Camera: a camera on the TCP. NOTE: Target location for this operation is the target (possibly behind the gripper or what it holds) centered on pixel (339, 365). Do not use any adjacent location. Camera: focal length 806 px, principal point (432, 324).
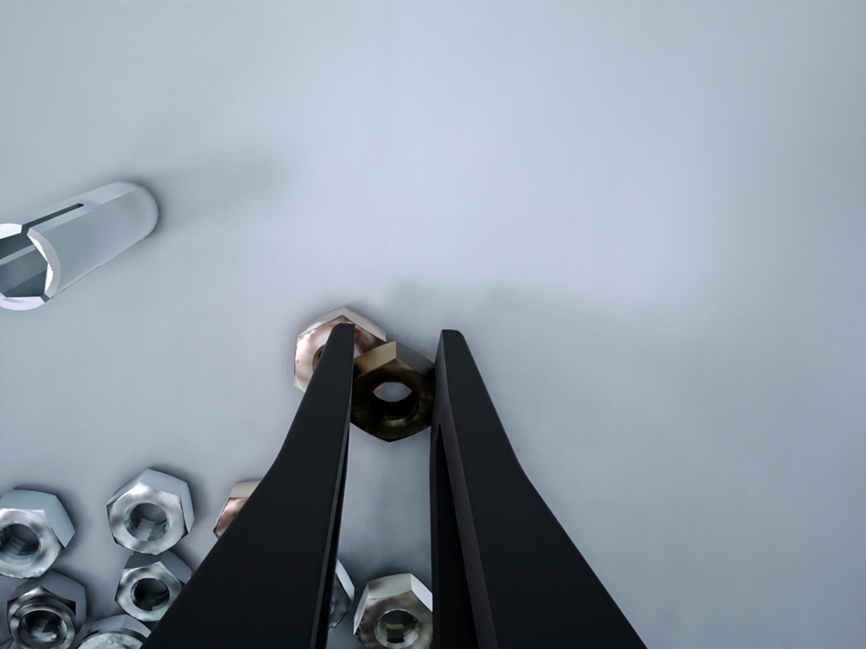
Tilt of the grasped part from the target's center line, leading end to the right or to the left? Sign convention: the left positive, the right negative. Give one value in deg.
-1.2
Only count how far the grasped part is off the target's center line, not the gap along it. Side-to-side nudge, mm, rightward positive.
-9.2 mm
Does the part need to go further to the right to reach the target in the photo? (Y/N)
N
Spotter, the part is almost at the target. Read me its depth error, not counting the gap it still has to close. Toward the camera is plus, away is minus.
-2.1 mm
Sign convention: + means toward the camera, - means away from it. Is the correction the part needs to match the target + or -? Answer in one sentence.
The correction is +.
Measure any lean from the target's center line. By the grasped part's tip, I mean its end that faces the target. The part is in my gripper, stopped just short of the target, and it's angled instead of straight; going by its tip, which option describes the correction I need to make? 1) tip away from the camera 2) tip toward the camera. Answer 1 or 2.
1
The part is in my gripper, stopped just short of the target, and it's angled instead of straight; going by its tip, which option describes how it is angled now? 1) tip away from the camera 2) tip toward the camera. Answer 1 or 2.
2
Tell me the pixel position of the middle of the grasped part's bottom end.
(392, 381)
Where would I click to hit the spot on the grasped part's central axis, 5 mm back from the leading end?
(392, 396)
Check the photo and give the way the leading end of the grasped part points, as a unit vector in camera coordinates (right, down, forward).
[-0.05, -0.46, 0.88]
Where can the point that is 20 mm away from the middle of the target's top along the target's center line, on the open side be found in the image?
(335, 408)
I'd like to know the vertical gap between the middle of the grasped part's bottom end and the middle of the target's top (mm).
2.5 mm
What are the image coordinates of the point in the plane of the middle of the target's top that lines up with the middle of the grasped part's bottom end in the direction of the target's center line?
(391, 376)
